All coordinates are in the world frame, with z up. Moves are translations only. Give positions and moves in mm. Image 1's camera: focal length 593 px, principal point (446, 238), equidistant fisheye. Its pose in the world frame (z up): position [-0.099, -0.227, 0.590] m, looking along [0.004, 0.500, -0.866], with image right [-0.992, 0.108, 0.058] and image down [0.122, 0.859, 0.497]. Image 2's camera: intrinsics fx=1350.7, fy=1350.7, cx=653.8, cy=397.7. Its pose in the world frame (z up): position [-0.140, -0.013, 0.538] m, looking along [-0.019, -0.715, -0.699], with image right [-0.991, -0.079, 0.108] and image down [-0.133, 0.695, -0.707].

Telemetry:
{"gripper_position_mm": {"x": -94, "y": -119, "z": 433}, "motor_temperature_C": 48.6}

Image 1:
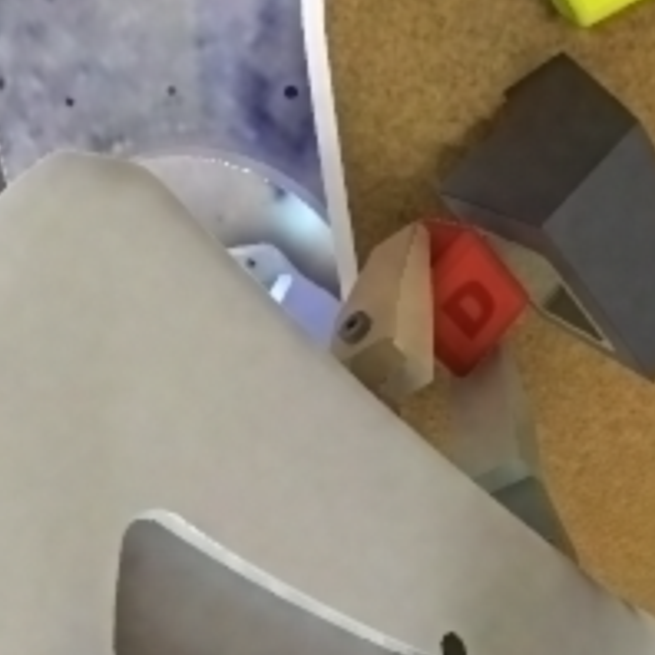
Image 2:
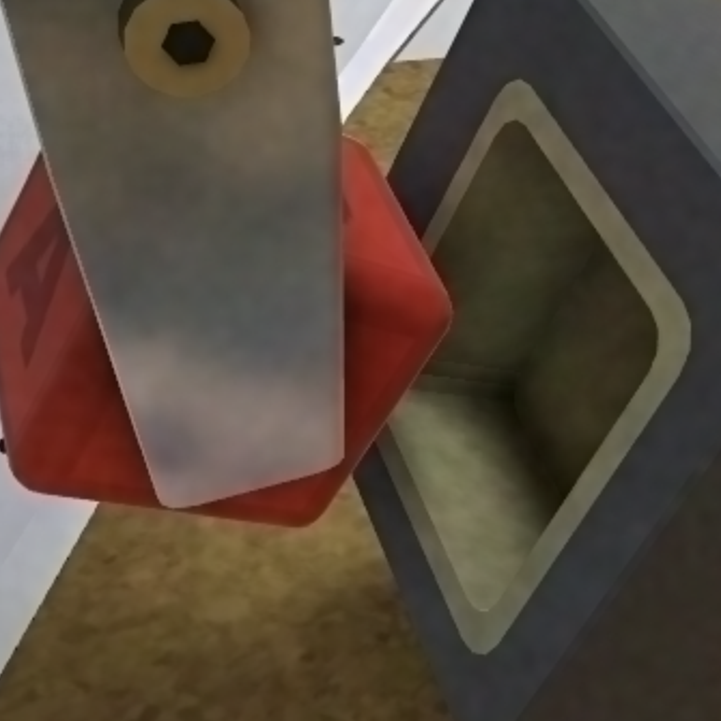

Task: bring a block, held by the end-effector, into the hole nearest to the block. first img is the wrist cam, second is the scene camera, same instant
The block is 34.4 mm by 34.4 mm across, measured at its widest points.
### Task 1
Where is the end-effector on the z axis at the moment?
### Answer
433

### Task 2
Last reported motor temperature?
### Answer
48.6 C

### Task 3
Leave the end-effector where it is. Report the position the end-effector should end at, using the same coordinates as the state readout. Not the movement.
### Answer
{"x": -94, "y": -119, "z": 433}
